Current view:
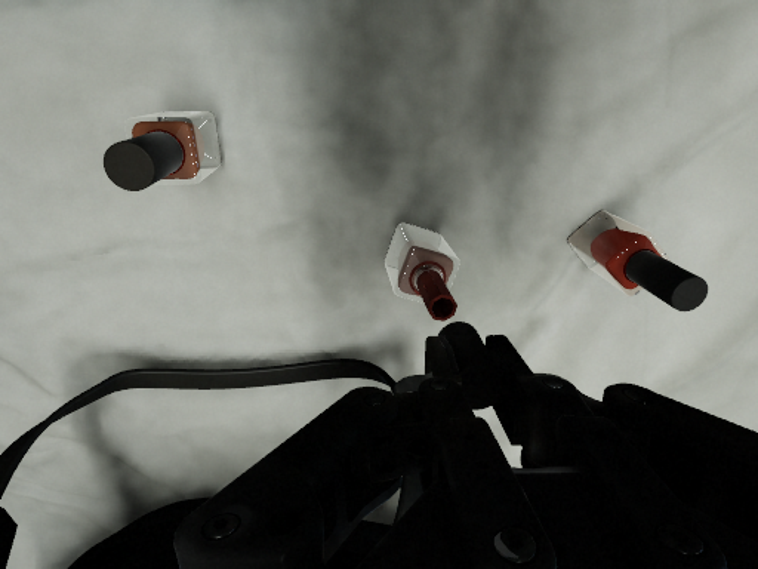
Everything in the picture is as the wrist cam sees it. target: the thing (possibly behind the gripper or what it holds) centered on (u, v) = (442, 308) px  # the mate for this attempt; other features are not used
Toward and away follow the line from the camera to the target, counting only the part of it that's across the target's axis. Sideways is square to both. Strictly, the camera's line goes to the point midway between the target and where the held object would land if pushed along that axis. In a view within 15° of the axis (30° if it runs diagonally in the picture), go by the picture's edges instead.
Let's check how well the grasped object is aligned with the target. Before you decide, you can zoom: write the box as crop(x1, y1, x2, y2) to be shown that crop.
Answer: crop(380, 240, 550, 410)
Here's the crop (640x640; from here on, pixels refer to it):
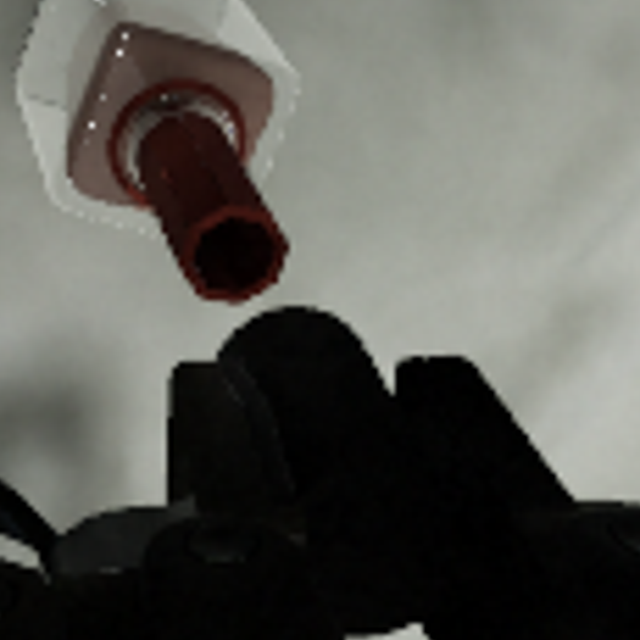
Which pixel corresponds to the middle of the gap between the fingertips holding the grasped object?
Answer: (313,451)
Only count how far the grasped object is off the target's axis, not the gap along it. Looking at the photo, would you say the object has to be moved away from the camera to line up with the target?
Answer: No
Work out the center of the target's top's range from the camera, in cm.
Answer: 19.8 cm
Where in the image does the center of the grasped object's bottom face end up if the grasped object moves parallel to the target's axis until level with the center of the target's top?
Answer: (245,291)
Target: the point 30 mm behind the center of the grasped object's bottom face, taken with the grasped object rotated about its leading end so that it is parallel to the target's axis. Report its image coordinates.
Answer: (378,554)
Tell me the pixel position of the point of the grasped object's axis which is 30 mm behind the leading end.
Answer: (355,527)
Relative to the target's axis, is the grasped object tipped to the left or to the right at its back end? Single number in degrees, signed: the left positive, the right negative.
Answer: +1
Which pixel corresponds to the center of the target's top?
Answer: (234,255)
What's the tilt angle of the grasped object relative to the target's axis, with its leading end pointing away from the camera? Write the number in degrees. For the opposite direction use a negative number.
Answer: +7
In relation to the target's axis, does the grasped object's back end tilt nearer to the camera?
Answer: yes
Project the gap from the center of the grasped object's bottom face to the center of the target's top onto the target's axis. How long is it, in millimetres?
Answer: 19.9 mm
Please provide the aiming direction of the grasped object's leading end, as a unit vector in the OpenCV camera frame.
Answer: [-0.03, -0.31, 0.95]
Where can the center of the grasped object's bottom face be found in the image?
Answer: (290,380)
